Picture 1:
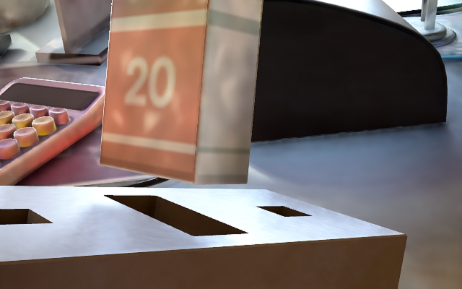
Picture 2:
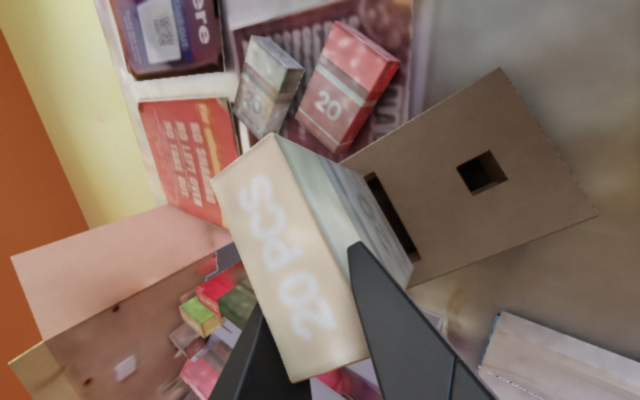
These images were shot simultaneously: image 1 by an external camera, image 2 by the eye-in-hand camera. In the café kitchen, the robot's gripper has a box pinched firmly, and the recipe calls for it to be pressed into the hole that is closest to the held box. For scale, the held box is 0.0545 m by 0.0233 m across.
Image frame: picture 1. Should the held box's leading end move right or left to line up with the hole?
right
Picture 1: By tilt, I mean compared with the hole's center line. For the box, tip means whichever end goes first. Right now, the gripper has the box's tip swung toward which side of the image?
Right
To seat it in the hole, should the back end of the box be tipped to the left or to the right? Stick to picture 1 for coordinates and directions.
right
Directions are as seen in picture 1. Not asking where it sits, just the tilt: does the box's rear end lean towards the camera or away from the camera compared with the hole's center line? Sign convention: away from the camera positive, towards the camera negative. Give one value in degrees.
3
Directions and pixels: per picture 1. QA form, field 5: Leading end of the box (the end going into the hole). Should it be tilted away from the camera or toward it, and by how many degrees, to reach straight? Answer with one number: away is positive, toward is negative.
3°
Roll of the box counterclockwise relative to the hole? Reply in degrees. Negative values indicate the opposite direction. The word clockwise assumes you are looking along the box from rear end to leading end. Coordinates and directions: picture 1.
2
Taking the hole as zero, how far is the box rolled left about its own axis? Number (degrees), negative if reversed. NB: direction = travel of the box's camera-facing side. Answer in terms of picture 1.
-2
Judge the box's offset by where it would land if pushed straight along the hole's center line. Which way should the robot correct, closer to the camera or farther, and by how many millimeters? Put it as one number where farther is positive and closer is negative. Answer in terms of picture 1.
+2.5 mm
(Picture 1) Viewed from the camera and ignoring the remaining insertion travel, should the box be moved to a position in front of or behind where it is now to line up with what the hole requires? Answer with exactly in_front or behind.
behind
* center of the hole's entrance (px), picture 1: (172,213)
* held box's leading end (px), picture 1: (169,174)
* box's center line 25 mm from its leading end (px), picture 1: (175,102)
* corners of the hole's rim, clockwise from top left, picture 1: (102,195), (155,195), (250,233), (193,236)
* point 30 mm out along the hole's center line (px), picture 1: (185,129)
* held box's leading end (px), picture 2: (367,229)
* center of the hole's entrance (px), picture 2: (378,223)
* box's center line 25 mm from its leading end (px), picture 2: (354,233)
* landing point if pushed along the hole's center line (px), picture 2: (372,226)
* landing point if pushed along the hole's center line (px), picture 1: (163,213)
